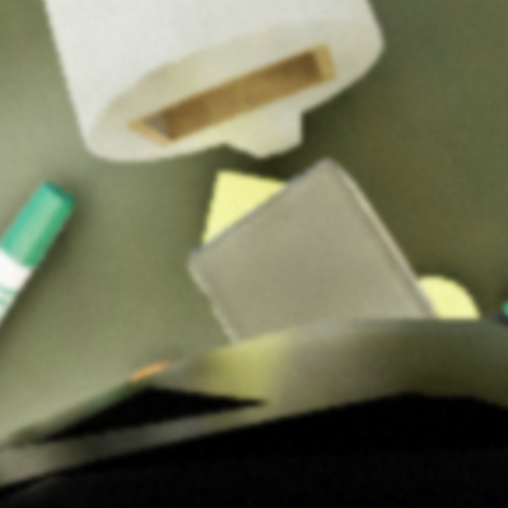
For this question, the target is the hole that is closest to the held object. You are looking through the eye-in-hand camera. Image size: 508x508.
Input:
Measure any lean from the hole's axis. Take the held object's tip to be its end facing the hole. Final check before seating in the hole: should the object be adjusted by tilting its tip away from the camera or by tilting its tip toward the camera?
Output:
It should be adjusted by tilting its tip 10° toward the camera.
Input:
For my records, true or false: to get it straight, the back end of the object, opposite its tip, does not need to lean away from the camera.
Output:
False
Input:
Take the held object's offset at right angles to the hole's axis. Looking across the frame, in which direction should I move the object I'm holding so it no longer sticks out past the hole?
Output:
To the right.
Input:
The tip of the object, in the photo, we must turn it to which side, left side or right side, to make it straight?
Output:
right
